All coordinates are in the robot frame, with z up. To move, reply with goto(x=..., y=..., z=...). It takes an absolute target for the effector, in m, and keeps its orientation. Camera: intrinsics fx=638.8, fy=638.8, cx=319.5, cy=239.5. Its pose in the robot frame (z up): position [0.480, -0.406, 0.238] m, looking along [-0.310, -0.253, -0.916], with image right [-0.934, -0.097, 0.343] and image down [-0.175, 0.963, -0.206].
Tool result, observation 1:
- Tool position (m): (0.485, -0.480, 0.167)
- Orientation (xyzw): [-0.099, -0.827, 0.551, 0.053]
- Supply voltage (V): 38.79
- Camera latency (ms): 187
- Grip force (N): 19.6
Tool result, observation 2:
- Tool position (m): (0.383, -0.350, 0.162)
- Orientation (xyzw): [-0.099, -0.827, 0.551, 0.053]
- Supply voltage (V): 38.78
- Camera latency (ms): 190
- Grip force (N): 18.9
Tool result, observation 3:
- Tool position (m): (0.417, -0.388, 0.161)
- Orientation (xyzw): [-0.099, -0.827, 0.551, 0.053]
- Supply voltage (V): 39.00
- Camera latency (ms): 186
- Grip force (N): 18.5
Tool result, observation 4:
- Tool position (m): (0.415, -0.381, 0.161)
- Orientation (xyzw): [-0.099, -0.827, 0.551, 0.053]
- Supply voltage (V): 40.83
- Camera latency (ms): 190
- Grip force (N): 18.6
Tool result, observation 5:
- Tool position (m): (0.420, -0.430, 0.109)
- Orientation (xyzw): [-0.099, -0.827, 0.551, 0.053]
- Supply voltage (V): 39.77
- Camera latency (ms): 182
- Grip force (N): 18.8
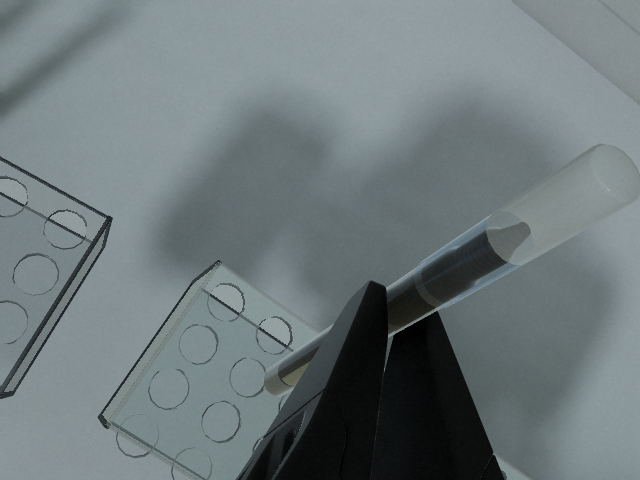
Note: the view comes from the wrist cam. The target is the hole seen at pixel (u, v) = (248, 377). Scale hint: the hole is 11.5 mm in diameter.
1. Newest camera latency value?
182 ms

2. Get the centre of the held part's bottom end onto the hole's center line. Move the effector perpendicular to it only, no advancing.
goto(x=0.427, y=-0.431, z=0.109)

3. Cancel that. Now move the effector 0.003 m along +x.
goto(x=0.423, y=-0.430, z=0.109)

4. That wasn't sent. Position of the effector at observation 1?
(0.485, -0.480, 0.167)
